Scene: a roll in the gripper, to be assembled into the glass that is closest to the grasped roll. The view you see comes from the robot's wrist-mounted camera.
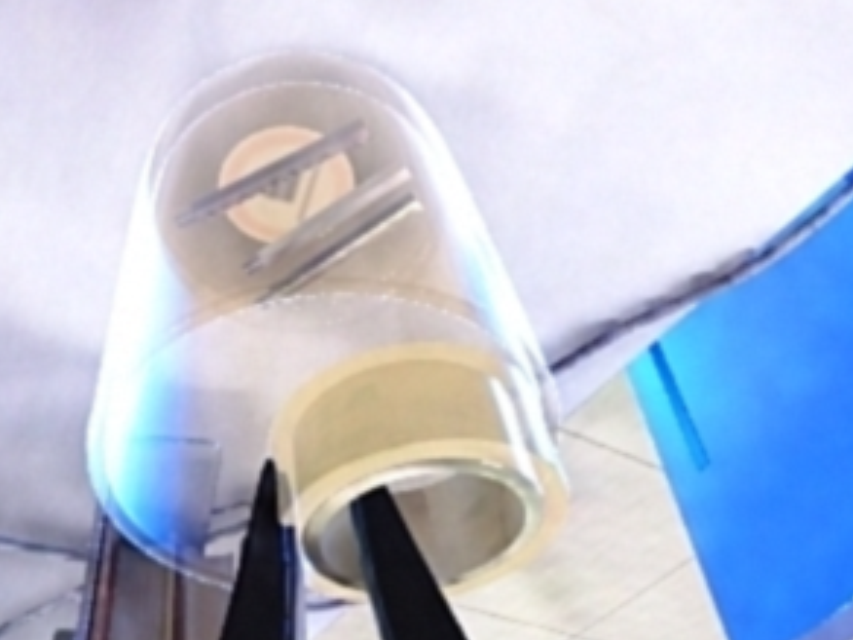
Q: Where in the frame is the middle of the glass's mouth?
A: [329, 466]
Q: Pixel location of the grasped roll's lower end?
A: [402, 437]
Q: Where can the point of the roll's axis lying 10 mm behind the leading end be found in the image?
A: [414, 490]
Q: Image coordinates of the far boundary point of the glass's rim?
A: [352, 583]
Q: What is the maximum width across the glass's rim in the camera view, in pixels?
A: 442
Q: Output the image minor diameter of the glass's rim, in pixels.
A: 286
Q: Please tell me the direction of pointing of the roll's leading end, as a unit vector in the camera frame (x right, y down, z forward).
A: [-0.12, -0.72, 0.69]
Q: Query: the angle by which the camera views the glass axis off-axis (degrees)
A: 50
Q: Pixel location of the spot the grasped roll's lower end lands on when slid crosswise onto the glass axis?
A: [332, 498]
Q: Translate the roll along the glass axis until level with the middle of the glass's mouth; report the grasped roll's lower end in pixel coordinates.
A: [395, 405]
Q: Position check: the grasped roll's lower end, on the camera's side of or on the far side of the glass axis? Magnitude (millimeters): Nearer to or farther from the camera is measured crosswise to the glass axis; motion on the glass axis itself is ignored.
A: 13 mm to the camera's side
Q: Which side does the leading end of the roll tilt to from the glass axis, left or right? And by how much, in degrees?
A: 1 degree left
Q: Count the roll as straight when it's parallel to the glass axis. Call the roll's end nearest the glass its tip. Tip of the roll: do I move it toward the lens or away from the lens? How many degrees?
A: Away from the lens, 3°
